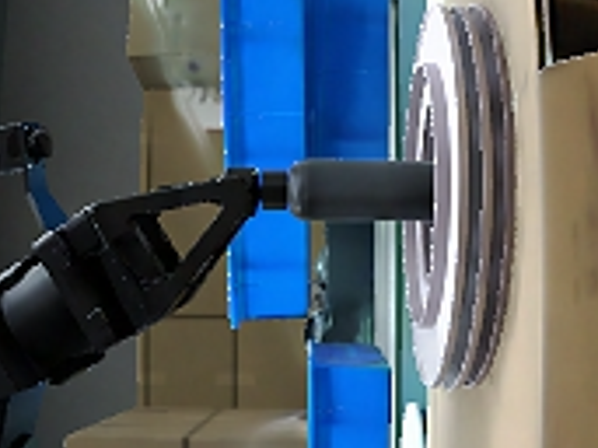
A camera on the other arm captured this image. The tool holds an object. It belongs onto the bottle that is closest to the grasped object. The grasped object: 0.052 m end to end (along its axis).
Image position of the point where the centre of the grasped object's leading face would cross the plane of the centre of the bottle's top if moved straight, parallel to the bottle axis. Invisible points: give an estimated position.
(262, 192)
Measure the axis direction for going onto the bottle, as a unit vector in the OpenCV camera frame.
[1.00, 0.00, -0.01]
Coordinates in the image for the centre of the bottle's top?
(261, 189)
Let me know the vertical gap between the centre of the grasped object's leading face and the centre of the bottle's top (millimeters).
3
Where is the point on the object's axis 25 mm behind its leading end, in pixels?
(208, 190)
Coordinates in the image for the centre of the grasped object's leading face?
(255, 192)
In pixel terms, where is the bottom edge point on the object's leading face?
(254, 217)
